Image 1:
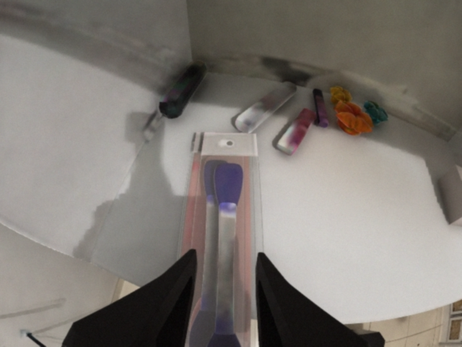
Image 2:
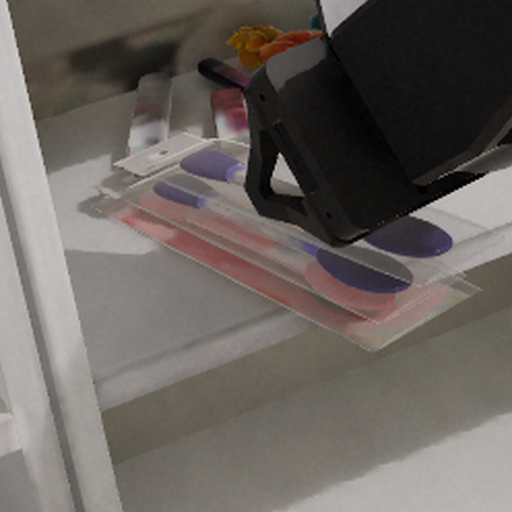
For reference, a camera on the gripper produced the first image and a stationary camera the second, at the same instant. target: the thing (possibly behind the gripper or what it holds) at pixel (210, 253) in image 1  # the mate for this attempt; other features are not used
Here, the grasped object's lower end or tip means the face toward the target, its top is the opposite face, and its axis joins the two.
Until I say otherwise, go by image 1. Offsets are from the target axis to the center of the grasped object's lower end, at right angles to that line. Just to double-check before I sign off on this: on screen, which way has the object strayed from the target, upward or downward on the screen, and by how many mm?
Upward, 2.1 mm

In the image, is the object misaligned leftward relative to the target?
No

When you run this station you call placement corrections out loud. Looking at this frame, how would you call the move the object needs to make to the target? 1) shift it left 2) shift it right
1

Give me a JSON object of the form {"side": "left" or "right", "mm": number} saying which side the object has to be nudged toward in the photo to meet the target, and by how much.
{"side": "left", "mm": 9.8}
